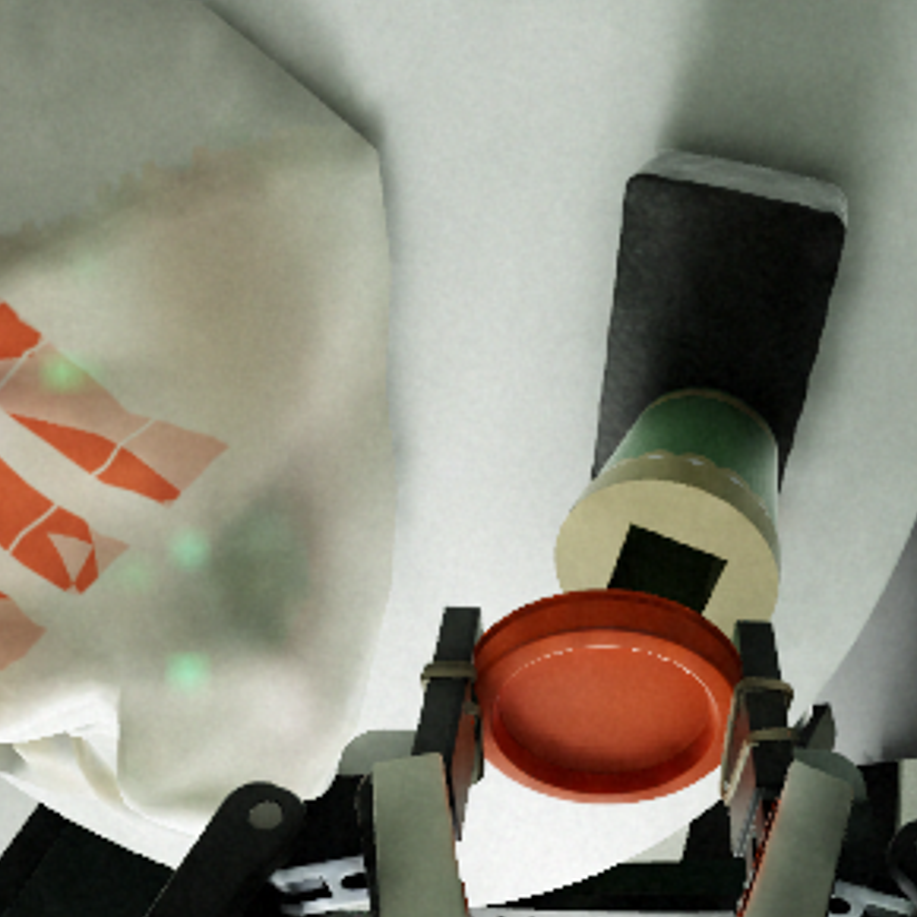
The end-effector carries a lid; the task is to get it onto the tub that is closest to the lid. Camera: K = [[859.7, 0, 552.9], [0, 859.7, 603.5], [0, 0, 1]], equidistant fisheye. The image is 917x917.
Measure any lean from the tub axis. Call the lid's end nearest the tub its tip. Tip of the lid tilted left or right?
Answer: Left
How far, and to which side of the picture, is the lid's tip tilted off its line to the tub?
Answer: 13° to the left
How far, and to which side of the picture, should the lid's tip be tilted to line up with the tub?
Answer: 13° to the right
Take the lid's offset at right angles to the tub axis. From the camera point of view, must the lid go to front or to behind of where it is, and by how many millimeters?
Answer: To front, 5.7 mm
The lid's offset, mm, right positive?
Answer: -3.7 mm
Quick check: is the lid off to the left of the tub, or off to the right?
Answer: It's off to the left.
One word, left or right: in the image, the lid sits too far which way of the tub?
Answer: left
